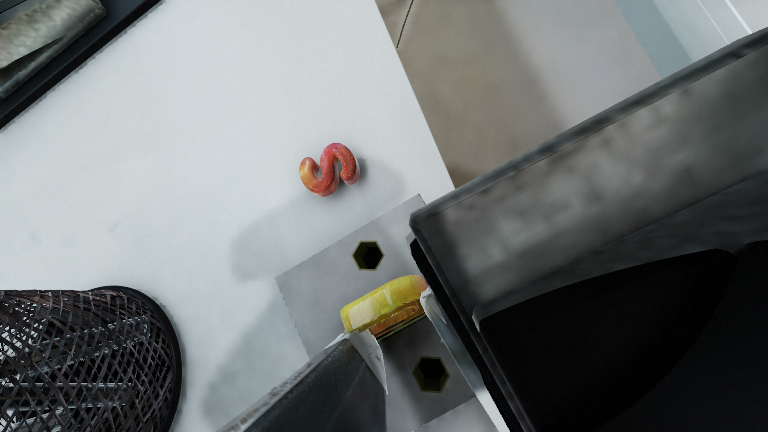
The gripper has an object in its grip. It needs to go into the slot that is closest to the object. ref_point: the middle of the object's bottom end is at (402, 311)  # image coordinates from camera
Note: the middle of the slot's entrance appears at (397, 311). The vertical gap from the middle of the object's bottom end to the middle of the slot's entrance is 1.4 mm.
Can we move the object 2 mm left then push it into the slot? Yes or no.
No. Swing the object's rear end 10° right and 11° toward the bottom of the picture, pivoting on its leading end. Then make that move, and push it straight in.
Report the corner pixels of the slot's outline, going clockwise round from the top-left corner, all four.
(353, 317), (426, 276), (443, 305), (368, 347)
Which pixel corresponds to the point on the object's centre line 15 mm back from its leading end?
(385, 303)
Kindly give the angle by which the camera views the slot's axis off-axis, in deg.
9°
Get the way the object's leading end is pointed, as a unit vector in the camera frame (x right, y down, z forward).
[0.34, 0.38, 0.86]
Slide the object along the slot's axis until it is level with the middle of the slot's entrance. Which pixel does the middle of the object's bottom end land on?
(402, 310)
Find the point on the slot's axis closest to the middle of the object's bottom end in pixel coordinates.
(397, 312)
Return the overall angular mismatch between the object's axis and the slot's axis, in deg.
15°
